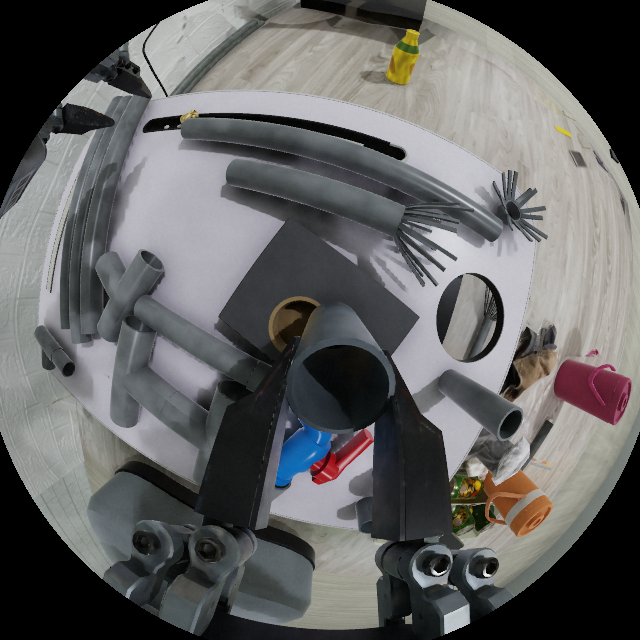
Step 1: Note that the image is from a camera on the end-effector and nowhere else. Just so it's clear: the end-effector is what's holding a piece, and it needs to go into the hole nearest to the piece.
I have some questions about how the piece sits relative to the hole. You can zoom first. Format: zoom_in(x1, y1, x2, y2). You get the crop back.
zoom_in(240, 210, 450, 420)
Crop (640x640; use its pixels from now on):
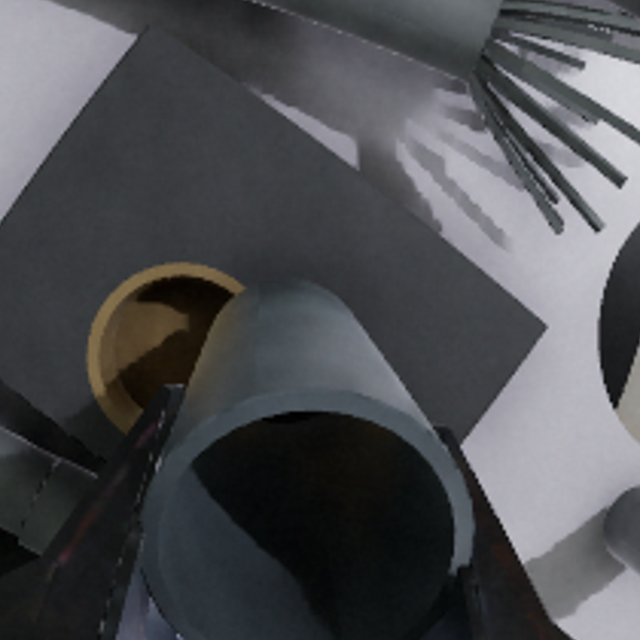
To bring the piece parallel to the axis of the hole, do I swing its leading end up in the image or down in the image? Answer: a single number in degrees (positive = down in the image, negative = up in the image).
+6
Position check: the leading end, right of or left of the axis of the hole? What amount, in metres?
0.0198 m right
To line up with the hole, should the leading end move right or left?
left
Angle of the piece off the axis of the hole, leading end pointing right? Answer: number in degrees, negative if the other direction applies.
+1
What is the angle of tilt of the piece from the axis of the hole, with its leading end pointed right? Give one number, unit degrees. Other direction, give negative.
+1
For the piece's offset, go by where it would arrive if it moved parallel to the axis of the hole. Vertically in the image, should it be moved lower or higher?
Lower
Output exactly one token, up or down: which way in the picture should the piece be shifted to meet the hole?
down
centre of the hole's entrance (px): (181, 360)
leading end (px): (285, 357)
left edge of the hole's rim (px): (98, 359)
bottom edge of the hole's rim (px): (182, 442)
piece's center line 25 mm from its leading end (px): (289, 395)
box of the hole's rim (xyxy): [99, 275, 265, 442]
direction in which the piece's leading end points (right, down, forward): [0.03, -0.20, 0.98]
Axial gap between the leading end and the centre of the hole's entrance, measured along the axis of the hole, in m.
Unclear from nearly end-on: roughly 0.0000 to 0.0100 m. A look from the side would help.
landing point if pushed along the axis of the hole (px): (283, 353)
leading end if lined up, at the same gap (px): (177, 364)
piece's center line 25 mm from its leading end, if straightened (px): (292, 377)
